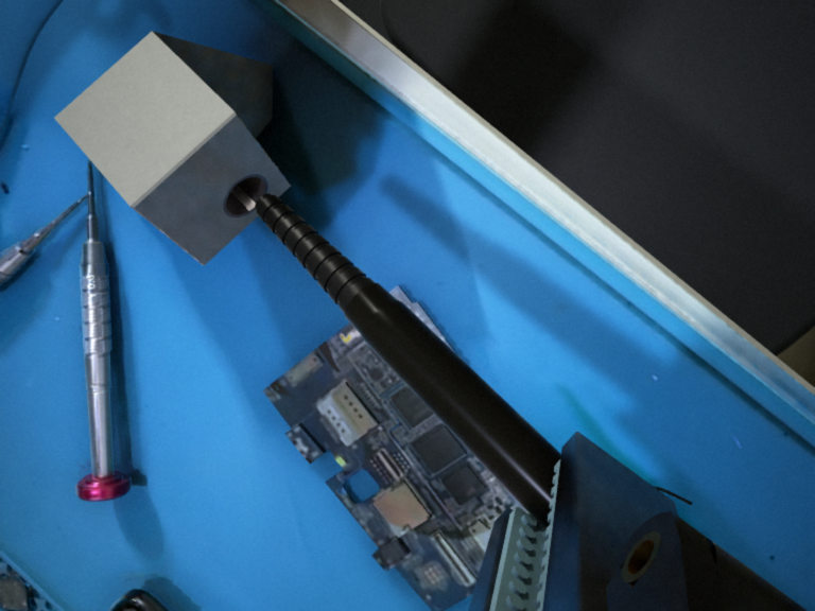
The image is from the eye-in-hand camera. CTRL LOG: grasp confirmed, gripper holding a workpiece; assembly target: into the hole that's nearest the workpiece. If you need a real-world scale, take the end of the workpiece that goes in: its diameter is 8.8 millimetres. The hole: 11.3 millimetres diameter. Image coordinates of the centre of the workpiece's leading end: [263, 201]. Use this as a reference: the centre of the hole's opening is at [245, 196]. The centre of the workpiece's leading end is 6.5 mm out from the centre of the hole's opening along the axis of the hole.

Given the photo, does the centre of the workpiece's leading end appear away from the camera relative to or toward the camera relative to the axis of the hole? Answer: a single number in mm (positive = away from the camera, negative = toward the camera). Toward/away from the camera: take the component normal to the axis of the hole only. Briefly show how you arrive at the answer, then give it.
Leading end at [263, 201], hole at [245, 196]
Gap along the axis ≈ 6.5 mm
Pushed straight in, it lands at [247, 185]
Its miss has a component of 6.5 px toward the camera
Scale that way ≈ 2.55 px/mm
Offset = 6.5 / 2.55 = 2.5 mm
Final answer: -2.5
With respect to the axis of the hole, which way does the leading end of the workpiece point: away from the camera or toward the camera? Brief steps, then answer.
If it were straight, the workpiece would be seen about 54° from end-on
It's seen about 58° from end-on
Its back end leans 58 - 54 = 4° away from the camera, so its leading end points toward the camera
Final answer: toward
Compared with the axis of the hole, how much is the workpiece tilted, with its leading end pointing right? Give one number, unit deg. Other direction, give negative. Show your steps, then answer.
Leading end at [263, 201]
50 mm back along its center line: [404, 343]
If it were straight, that would be at [399, 341]
The difference has a component of 3.0 px right
At about 4.65 px/mm, that's 3.0 / 4.65 = 0.6 mm
Its back end leans asin(0.6 / 50) = 1° that way, so its leading end points left
Final answer: -1
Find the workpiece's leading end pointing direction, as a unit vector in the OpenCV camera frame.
[-0.68, -0.66, 0.33]
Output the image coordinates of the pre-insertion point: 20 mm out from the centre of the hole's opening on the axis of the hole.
[294, 246]
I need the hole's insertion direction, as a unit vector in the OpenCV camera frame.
[-0.65, -0.65, 0.39]
